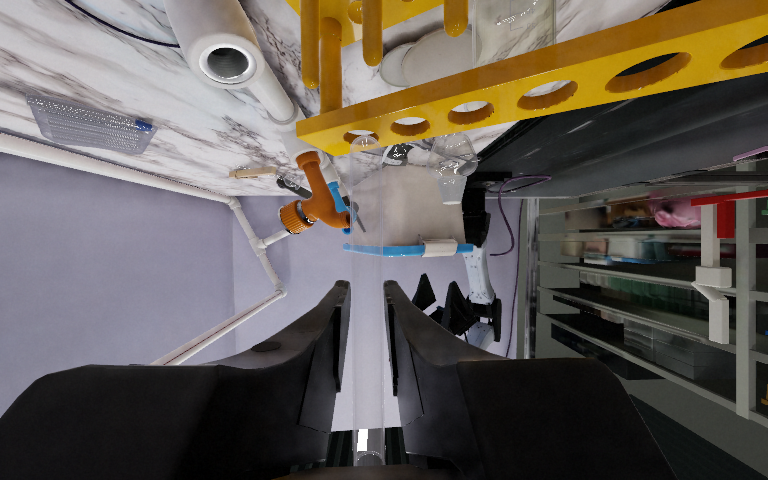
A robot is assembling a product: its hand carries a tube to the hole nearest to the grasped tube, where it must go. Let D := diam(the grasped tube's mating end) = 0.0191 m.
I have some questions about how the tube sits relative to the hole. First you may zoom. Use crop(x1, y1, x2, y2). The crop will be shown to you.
crop(280, 90, 440, 250)
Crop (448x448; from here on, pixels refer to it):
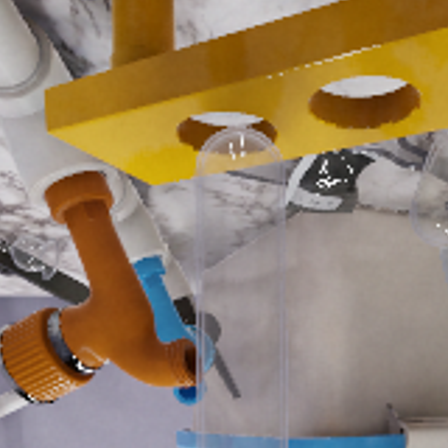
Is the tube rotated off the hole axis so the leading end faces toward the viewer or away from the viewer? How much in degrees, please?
0°
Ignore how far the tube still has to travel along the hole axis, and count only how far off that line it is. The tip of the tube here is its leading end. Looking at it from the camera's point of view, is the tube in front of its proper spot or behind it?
front
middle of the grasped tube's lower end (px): x=239, y=130
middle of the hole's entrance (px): x=227, y=135
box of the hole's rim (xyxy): [176, 112, 276, 154]
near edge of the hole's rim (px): x=226, y=112
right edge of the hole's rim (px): x=277, y=136
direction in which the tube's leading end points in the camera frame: [-0.01, -1.00, 0.00]
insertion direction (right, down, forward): [-0.01, -1.00, -0.01]
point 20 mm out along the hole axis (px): x=228, y=225
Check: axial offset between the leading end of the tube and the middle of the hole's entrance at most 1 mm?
yes
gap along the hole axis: 0 mm
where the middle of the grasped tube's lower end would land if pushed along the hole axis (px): x=239, y=129
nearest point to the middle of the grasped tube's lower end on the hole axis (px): x=227, y=137
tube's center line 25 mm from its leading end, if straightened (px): x=241, y=246
